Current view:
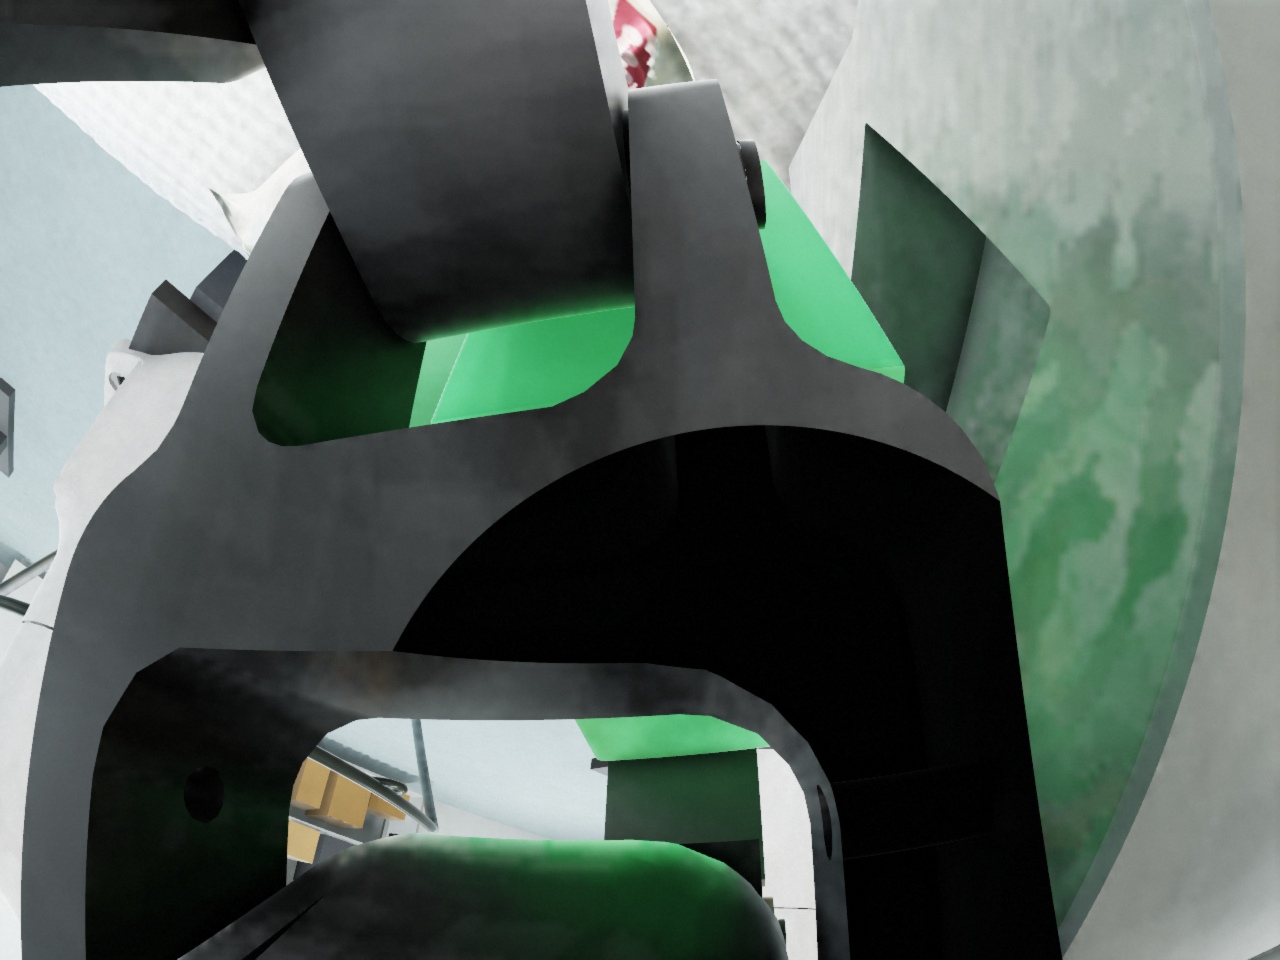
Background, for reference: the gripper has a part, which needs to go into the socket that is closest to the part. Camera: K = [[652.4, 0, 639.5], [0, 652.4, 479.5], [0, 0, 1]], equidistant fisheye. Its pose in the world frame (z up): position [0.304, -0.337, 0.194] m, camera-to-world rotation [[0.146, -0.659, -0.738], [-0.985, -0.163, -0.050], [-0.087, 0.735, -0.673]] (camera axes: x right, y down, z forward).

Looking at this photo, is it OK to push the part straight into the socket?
Not yet. Swing the part's rear end 8° up in the image, pivoting on its leading end. Move the part 2.9 mm up in the image and 5.0 mm towards the camera. Then push it straight in.

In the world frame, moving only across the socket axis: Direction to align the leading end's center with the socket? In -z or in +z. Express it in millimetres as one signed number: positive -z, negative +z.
-1.7

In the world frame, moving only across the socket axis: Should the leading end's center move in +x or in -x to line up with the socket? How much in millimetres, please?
+x, 5.4 mm

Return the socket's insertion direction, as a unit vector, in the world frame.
[0.21, -0.98, 0.00]

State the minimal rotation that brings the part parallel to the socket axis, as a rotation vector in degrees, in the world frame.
[-6, -1, -6]

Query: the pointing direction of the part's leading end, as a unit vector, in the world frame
[0.30, -0.95, -0.11]

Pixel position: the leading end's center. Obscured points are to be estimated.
(817, 438)

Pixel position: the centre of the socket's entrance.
(885, 419)

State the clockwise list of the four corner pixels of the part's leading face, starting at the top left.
(767, 158), (905, 362), (845, 737), (784, 466)

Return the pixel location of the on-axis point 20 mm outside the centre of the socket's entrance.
(738, 415)

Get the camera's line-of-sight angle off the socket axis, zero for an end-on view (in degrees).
75°

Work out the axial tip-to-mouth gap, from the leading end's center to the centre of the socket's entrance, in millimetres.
8.5 mm

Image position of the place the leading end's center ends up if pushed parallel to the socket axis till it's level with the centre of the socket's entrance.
(875, 440)

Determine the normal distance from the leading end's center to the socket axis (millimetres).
5.8 mm
